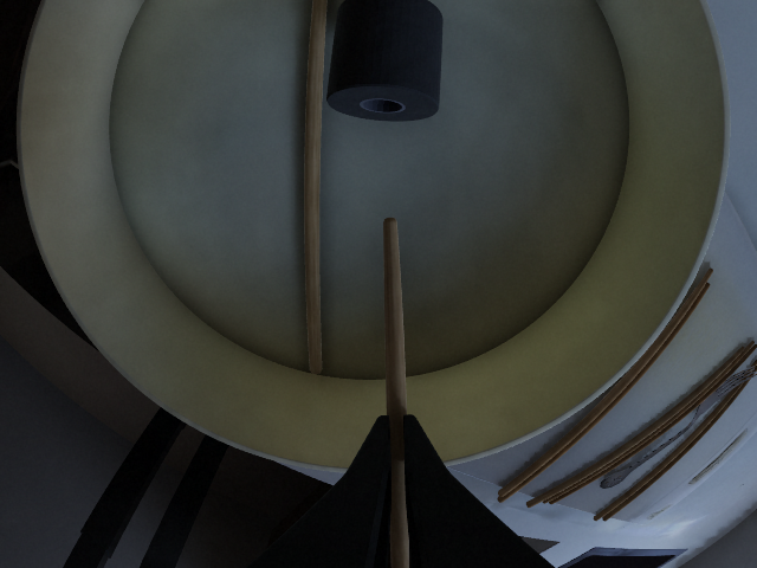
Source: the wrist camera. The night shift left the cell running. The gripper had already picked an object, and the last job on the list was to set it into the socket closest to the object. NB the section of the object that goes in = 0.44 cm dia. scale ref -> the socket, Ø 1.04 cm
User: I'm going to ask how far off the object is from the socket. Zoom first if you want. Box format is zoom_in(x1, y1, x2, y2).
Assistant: zoom_in(240, 0, 540, 300)
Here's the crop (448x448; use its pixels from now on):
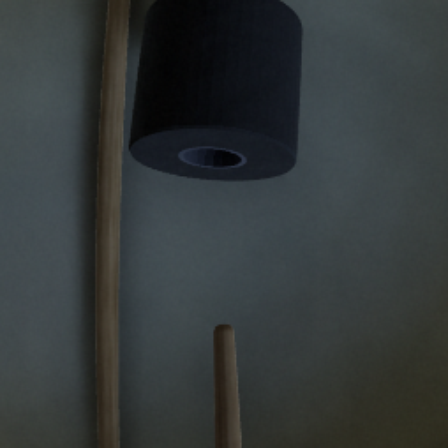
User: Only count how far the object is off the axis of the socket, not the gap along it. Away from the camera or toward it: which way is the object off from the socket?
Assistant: away
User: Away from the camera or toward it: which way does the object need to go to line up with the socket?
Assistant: toward
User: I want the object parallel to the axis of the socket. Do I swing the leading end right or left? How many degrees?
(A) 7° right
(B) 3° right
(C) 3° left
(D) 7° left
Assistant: A
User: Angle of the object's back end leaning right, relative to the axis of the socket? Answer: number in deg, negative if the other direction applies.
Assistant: +7
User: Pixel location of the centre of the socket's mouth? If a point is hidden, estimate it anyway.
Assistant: (212, 158)
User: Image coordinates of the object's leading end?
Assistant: (223, 323)
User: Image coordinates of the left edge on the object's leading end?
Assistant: (213, 324)
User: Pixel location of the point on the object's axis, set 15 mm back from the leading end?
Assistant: (226, 407)
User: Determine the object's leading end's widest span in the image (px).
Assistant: 21
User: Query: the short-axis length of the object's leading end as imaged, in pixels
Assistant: 1
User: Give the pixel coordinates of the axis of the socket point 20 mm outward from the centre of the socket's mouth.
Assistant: (203, 266)
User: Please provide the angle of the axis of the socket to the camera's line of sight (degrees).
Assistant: 72
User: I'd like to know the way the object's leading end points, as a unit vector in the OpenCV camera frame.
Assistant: [-0.04, -0.99, -0.12]
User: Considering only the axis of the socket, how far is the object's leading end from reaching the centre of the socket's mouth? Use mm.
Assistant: 29.7 mm
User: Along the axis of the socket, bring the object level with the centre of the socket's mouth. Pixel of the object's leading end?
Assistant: (235, 163)
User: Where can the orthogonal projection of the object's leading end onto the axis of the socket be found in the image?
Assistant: (199, 321)
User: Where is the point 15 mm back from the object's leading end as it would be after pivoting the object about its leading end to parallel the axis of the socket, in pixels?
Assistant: (216, 407)
